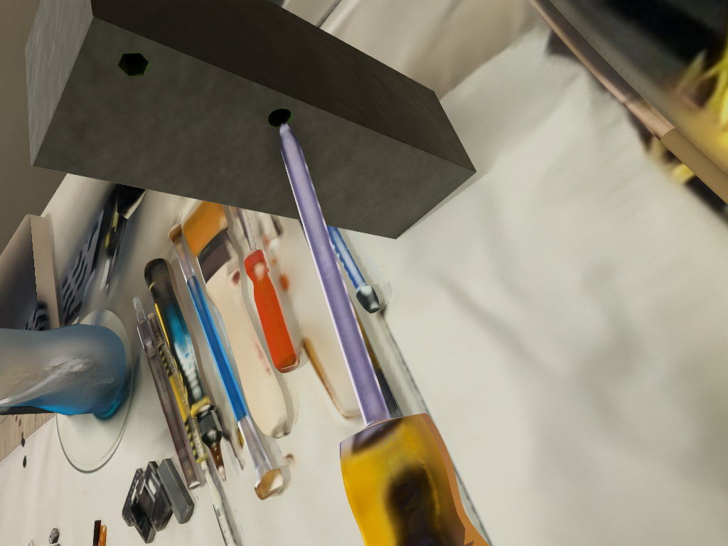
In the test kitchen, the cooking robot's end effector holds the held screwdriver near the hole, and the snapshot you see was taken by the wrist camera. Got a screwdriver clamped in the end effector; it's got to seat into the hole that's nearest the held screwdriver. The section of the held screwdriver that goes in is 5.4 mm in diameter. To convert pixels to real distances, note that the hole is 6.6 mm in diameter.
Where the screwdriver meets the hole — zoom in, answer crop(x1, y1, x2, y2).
crop(200, 100, 340, 240)
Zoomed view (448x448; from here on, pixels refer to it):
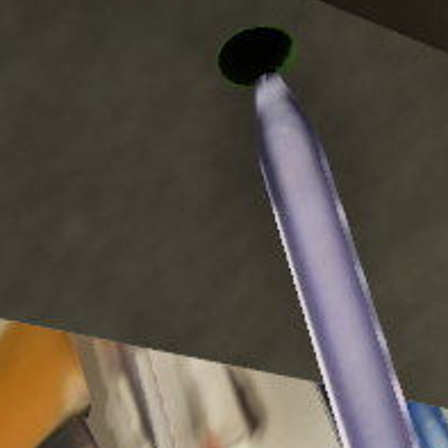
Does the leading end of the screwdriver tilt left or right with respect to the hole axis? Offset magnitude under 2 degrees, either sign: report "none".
none
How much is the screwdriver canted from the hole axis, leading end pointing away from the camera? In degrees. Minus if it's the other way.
-2
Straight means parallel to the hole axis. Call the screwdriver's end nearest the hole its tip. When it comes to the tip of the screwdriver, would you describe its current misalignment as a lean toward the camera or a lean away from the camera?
Toward
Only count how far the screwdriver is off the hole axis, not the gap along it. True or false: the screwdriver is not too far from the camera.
True
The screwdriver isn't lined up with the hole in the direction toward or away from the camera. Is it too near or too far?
Too near
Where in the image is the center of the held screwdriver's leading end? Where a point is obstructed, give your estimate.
(268,82)
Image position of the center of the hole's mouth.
(257,56)
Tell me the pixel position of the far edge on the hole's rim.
(266,83)
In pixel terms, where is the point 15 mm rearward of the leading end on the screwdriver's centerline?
(314,226)
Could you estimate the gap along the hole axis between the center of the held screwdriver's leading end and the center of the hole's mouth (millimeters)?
5 mm
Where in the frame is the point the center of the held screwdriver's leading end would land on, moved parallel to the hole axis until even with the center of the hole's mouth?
(254,39)
